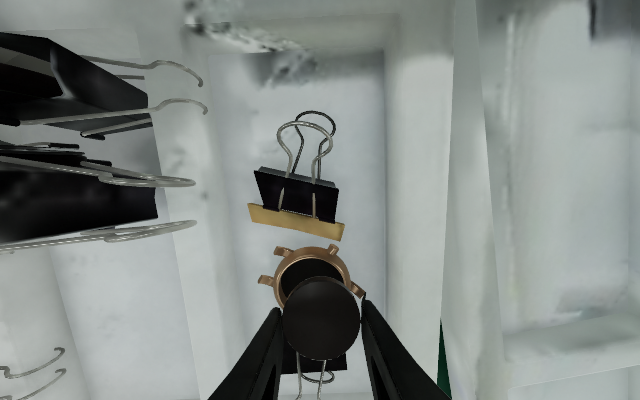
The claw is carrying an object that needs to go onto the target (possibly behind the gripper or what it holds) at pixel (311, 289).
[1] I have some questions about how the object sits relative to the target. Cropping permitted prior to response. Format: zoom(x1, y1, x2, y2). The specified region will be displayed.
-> zoom(230, 220, 390, 380)
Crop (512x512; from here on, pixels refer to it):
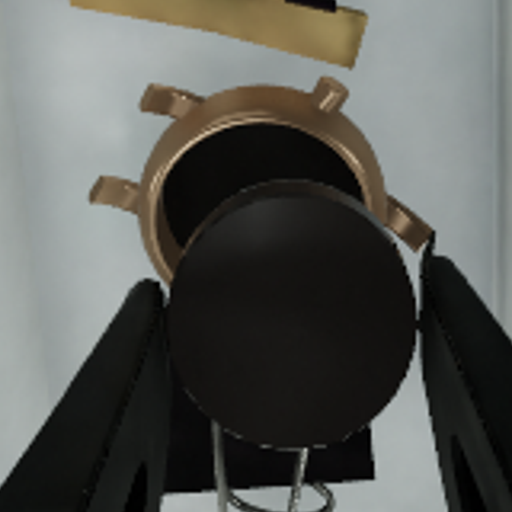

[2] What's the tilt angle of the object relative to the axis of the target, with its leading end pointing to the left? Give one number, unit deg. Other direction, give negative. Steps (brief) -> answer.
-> Leading end at (291, 296)
10 mm back along its center line: (291, 334)
If it were straight, that would be at (292, 348)
The difference has a component of 1.0 px to the left
At about 7.63 px/mm, that's 1.0 / 7.63 = 0.1 mm
Its tail end leans asin(0.1 / 10) = 1° that way, so its leading end points to the right
Answer: -1

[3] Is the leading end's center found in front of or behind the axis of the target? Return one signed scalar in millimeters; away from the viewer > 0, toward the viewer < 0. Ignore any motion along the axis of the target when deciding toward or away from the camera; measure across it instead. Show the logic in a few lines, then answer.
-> Leading end at (291, 296), target at (261, 222)
Gap along the axis ≈ 11.4 mm
Pushed straight on, it lands at (291, 248)
Its miss has a component of 24.7 px away from the viewer
Scale that way ≈ 5.66 px/mm
Offset = 24.7 / 5.66 = 4.4 mm
Answer: 4.4

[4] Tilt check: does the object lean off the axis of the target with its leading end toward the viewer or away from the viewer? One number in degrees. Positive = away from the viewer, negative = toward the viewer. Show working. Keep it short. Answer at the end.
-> If it were straight, the object would be seen about 37° from end-on
It's seen about 26° from end-on
Its tail end leans 37 - 26 = 11° toward the viewer, so its leading end points away from the viewer
Answer: 11

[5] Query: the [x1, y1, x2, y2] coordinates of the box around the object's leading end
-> [176, 179, 407, 415]

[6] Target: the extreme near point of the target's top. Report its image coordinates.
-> (264, 107)

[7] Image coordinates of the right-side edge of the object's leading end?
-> (407, 299)

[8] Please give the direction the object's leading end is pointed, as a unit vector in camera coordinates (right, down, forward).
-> [0.01, 0.04, 1.00]
